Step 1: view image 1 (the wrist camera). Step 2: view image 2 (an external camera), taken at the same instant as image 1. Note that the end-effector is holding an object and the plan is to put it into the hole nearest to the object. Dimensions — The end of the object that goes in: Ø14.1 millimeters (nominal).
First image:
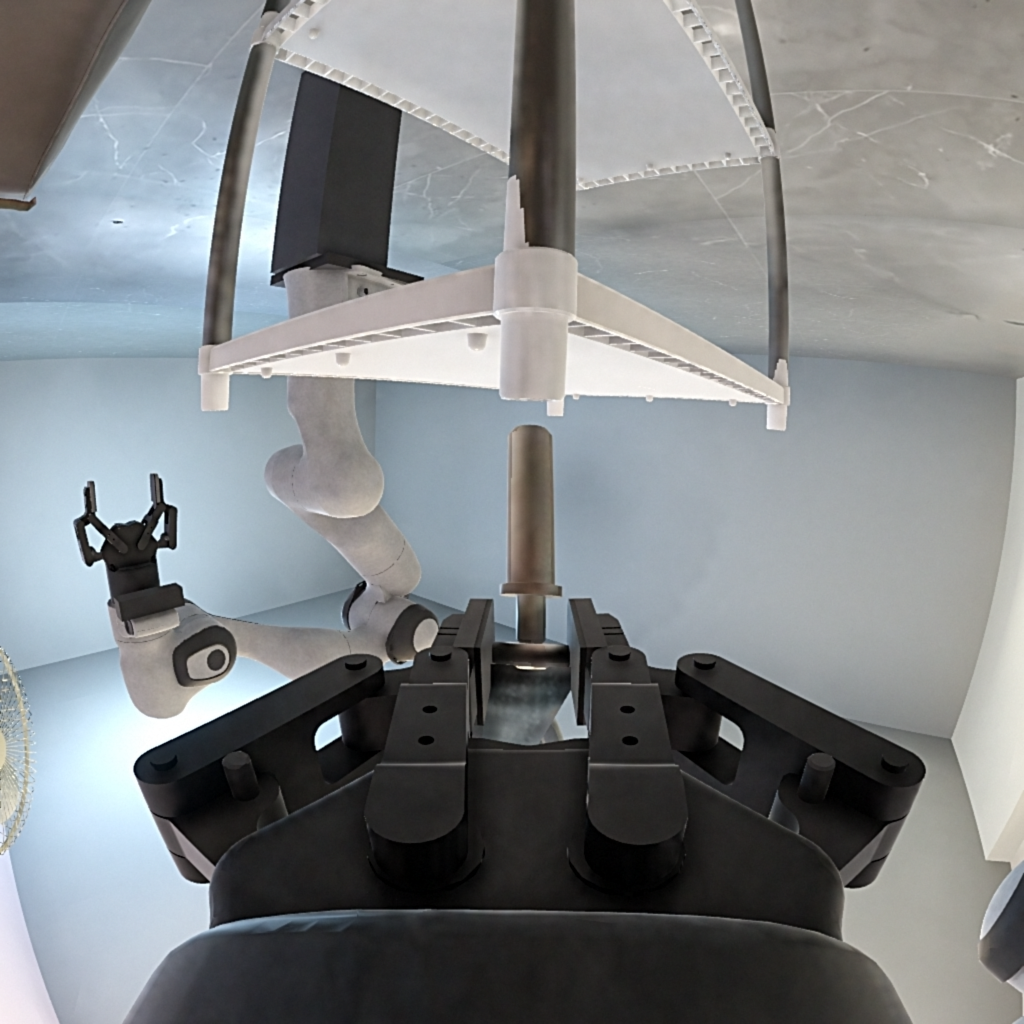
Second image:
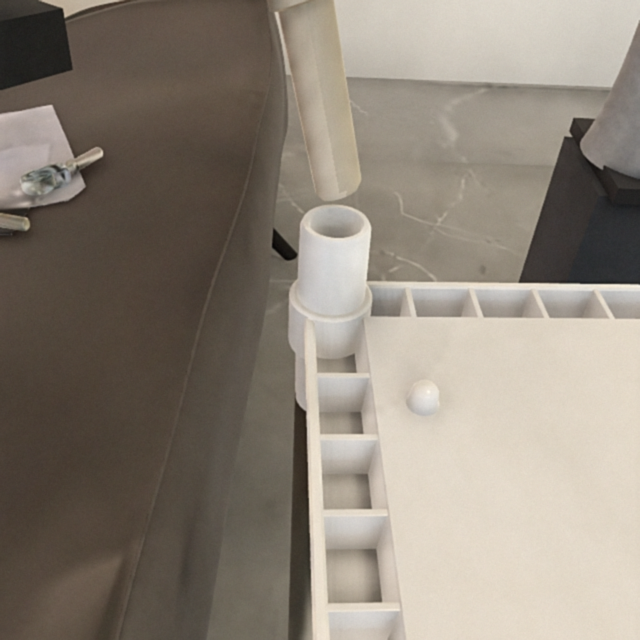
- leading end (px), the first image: (530, 429)
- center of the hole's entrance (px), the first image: (531, 399)
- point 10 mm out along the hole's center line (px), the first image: (530, 431)
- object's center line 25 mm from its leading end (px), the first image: (527, 508)
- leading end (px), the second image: (339, 194)
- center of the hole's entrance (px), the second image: (336, 222)
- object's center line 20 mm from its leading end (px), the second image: (323, 120)
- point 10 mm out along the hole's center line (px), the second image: (338, 190)
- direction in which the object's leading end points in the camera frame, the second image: [0.22, 0.84, 0.49]
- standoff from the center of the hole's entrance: 9 mm
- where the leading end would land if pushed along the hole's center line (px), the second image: (336, 222)
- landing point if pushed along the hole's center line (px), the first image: (531, 399)

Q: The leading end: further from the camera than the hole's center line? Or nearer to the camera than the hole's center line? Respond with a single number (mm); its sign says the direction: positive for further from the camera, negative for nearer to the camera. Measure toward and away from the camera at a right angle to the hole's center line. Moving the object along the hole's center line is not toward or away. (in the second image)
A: 0

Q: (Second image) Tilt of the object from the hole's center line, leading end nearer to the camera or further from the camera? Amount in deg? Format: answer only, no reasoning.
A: nearer, 10.3 degrees

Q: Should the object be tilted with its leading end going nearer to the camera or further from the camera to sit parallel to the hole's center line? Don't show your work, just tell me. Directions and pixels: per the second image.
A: further

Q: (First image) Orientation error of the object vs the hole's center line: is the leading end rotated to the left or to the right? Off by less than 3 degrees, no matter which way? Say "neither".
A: neither

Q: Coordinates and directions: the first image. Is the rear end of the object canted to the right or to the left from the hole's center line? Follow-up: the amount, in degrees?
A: right, 0.5 degrees

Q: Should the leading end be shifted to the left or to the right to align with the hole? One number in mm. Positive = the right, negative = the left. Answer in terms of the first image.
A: 0
